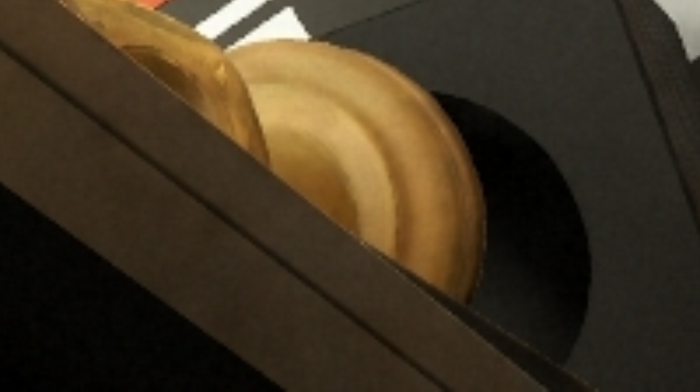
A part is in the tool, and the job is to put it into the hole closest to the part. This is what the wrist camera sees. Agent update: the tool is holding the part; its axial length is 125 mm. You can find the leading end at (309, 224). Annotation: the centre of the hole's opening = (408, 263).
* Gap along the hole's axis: 33.1 mm
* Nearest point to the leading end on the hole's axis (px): (308, 224)
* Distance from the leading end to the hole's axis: 0.2 mm
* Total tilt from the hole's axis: 4°
